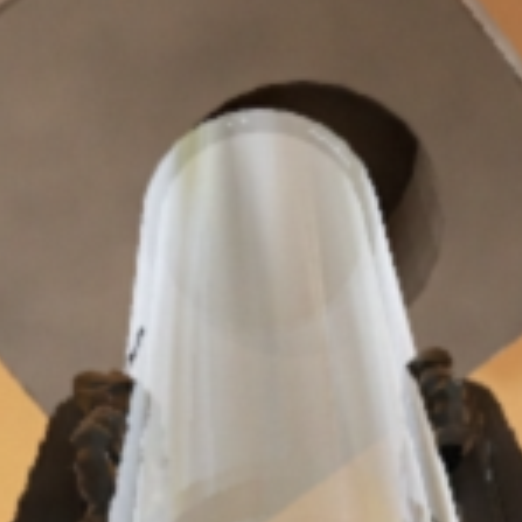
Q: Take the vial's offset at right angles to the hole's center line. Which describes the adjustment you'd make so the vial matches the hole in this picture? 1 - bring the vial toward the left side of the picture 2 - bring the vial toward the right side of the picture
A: 2

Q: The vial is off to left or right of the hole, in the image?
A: Left

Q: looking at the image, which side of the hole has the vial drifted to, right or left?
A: left
